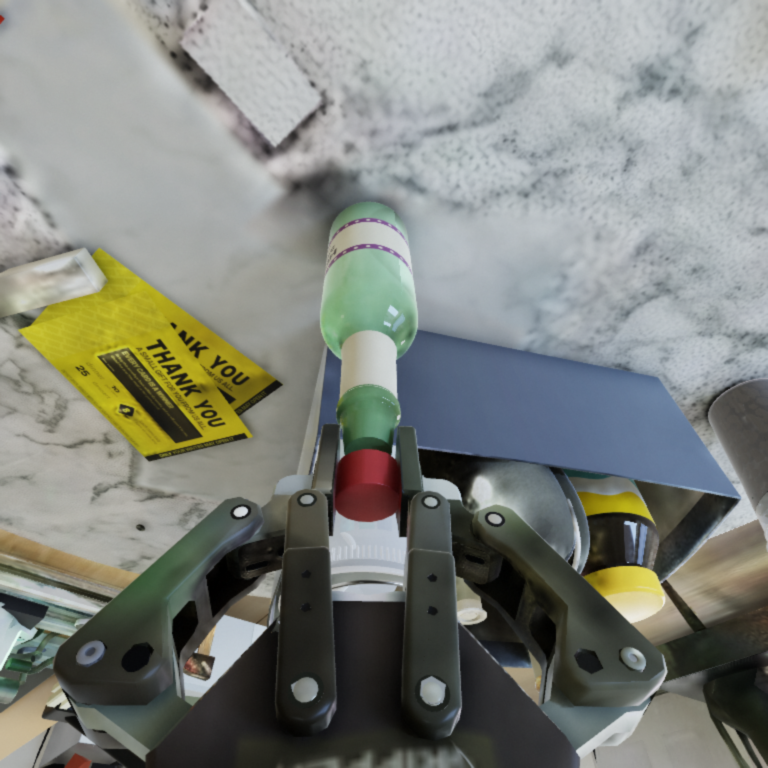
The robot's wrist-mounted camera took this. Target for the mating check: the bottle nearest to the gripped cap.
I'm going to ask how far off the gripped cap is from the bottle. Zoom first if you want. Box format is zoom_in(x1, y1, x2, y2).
zoom_in(320, 400, 440, 520)
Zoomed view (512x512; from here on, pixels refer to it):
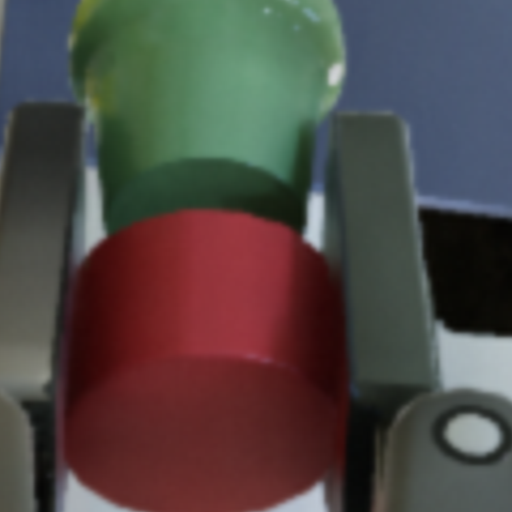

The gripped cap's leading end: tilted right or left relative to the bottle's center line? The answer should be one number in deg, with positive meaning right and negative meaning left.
0

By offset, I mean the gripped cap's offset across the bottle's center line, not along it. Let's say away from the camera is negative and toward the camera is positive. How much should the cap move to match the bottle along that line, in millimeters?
+2 mm

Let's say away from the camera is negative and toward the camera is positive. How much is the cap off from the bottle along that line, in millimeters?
-2 mm

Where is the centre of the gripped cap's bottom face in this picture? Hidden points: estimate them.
(203, 296)

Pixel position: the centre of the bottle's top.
(205, 225)

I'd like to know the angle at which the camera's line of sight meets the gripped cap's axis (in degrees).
52°

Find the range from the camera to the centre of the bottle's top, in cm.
18.7 cm

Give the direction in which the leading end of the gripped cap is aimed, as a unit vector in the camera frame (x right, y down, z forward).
[-0.02, -0.68, 0.74]

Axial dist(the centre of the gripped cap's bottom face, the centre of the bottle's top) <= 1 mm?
no

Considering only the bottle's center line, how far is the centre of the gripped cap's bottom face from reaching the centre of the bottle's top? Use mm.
6 mm

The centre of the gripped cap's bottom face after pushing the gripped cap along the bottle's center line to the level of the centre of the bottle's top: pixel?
(203, 240)

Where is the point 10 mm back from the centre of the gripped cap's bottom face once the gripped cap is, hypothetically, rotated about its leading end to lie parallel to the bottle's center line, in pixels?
(203, 394)
